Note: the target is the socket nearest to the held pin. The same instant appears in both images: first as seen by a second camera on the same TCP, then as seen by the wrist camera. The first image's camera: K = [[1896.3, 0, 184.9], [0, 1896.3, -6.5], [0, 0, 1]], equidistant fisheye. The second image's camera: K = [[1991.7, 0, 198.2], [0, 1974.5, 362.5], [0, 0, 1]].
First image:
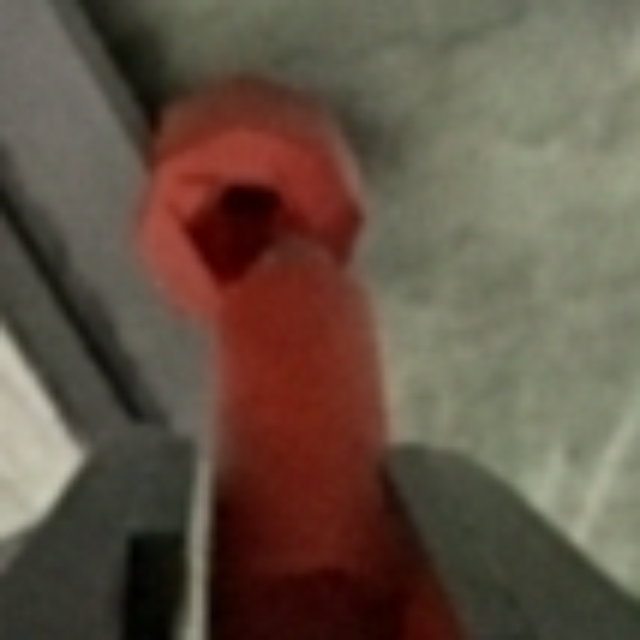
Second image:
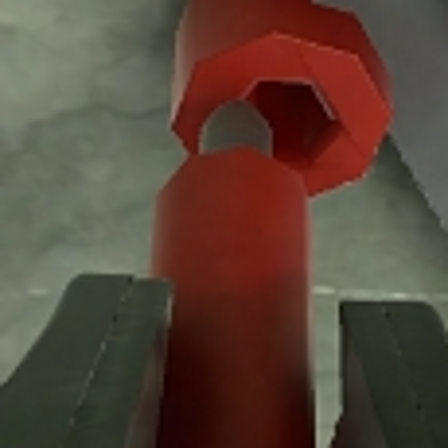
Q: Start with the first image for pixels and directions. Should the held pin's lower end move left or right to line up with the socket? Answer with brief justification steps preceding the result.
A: Leading end at [295, 256], socket at [249, 232]
Gap along the axis ≈ 1.2 mm
Pushed straight in, it lands at [295, 250]
Its miss has a component of 45.4 px right
Scale that way ≈ 11.94 px/mm
Offset = 45.4 / 11.94 = 3.8 mm
Answer: left

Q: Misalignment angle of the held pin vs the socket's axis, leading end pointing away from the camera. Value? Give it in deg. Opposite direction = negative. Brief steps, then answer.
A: If it were straight, the held pin would be seen about 22° from end-on
It's seen about 25° from end-on
Its rear end leans 25 - 22 = 3° away from the camera, so its leading end points toward the camera
Answer: -3

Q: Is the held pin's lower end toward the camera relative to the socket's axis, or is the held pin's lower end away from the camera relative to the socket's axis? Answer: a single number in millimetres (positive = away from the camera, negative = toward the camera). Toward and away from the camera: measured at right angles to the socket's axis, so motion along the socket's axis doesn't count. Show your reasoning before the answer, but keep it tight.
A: The first image: leading end at [295, 256], socket at [249, 232]
The second image: leading end at [237, 115], socket at [281, 123]
Let g be the gap along the axis, d the offset away from the first image's camera, and s the offset to the right in the first image
s ≈ 3.8 mm
In the first image it looks 1.9 mm out along the axis: 0.36 g + 0.93 d - 0.03 s = 1.9
In the second image it looks -0.7 mm out along the axis: 0.62 g - 0.79 d - 0.01 s = -0.7
Solving: g = 1.1 mm, d = 1.7 mm
Answer: 1.7
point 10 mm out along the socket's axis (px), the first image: [249, 278]
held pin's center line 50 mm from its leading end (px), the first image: [310, 606]
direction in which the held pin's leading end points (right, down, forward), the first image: [0.03, -0.29, 0.96]
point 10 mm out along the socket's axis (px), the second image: [281, 197]
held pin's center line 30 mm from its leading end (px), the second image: [230, 345]
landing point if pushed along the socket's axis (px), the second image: [237, 107]
